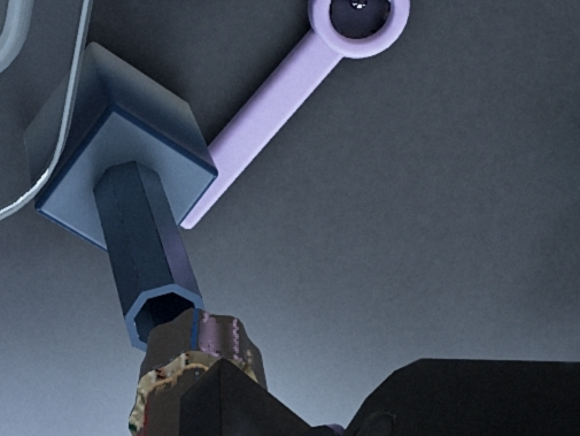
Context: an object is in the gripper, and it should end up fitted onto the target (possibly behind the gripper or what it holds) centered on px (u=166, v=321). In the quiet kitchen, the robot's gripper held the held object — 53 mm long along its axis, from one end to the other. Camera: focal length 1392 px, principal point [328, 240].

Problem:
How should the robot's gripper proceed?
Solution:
Swing the object's tail end 7° to the right and 9° away from the viewer, pivoting on its leading end. Move the object 3.0 mm to the left and 7.6 mm away from the viewer. Then guide it straight on.
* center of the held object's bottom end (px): [200, 363]
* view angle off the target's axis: 31°
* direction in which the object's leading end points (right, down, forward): [-0.09, -0.34, 0.94]
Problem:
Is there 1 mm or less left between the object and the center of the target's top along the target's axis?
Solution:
no
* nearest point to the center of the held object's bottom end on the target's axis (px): [193, 413]
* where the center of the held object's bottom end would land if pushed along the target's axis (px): [172, 275]
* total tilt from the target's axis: 11°
